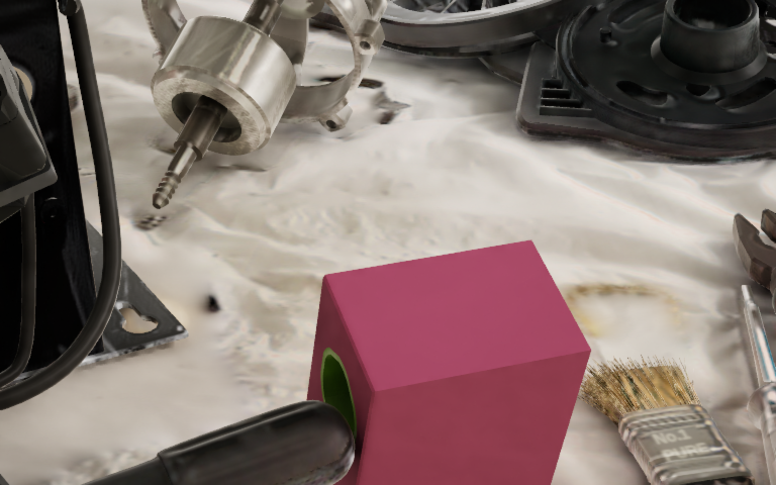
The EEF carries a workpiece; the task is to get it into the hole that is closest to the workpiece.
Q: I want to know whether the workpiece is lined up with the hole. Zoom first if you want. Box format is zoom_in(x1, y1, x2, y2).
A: zoom_in(140, 195, 430, 485)
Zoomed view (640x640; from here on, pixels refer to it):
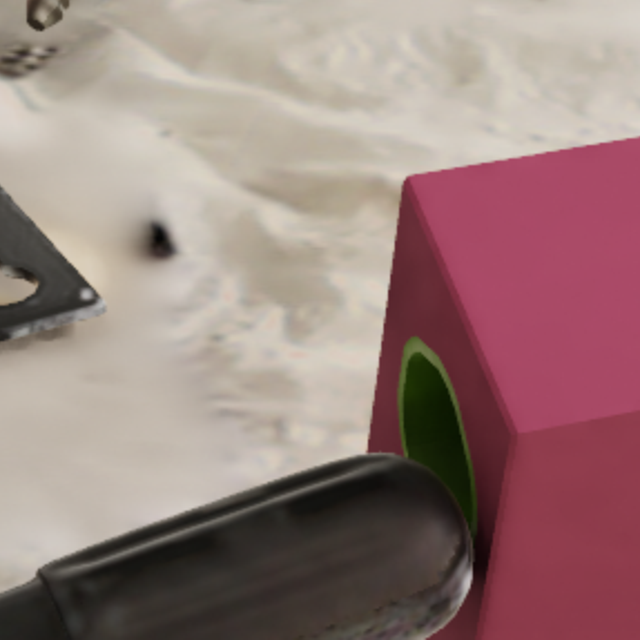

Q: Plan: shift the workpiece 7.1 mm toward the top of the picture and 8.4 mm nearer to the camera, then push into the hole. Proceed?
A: Not yet. That move goes the wrong way. Tilt the workpiece's rear end 9° toward the top of the picture and 4° nearer to the camera, pivoting on its leading end. Move the workpiece 7.1 mm toward the top of the picture and 8.4 mm further from the camera. Then guide it straight in.

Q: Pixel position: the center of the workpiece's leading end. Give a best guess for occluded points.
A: (458, 522)

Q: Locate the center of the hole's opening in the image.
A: (436, 457)

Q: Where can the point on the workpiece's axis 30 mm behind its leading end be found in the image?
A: (183, 622)

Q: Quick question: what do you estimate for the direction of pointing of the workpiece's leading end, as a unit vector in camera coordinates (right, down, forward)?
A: [0.92, -0.31, 0.25]

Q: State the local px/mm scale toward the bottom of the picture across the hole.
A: 9.6

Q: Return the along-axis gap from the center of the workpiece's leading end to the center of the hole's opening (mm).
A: 1.4 mm

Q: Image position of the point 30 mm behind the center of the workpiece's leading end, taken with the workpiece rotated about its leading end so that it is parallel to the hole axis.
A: (175, 579)
